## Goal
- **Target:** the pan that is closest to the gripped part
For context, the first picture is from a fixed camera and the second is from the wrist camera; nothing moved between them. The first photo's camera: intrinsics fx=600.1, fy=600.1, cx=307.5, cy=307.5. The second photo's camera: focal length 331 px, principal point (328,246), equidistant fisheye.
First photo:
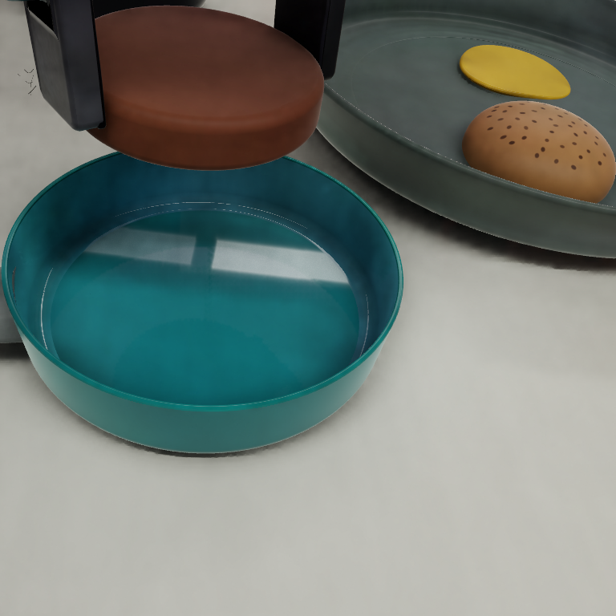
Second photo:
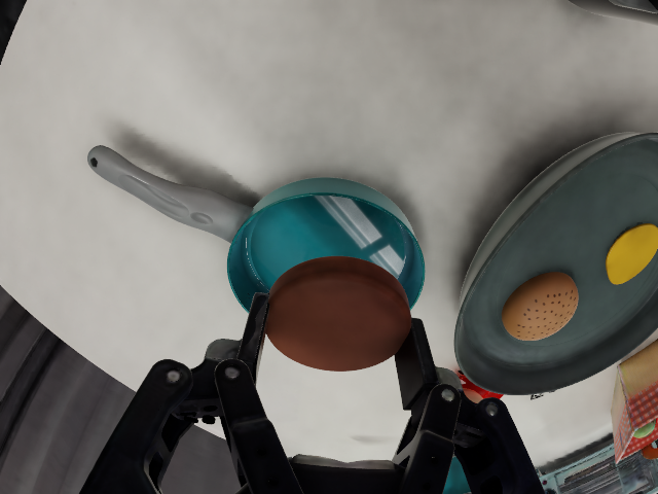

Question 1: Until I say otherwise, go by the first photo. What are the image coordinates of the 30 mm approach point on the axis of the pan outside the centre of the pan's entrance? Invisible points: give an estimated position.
(217,158)

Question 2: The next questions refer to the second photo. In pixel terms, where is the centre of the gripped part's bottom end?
(338,310)

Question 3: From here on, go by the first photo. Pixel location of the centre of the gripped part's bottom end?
(197,104)

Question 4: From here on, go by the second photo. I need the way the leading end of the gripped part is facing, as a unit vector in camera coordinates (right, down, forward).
[0.04, -0.59, 0.80]

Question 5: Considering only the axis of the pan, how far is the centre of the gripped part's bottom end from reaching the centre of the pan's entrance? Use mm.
35.2 mm

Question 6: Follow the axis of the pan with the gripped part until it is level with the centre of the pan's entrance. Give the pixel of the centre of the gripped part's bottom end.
(339,261)

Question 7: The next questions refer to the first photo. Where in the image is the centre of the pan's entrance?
(213,246)

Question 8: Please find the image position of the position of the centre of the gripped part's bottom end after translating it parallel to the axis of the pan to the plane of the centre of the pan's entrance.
(196,209)

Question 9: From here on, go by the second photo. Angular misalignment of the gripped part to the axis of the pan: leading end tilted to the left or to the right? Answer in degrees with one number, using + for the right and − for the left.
0

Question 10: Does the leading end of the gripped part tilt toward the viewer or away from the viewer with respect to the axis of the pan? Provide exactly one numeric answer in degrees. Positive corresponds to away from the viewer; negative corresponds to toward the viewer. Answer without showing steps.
0

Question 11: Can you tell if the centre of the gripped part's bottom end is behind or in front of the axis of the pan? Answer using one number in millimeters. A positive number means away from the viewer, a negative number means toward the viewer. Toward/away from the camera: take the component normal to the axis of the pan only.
-16.4

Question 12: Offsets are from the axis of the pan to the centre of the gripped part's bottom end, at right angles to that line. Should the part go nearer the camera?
No

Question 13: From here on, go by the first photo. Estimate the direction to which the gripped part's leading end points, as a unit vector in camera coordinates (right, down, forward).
[-0.15, 0.68, 0.72]

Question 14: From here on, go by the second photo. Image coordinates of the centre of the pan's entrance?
(324,283)

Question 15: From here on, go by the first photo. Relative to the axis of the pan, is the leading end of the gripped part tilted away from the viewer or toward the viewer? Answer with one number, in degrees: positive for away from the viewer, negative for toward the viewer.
0
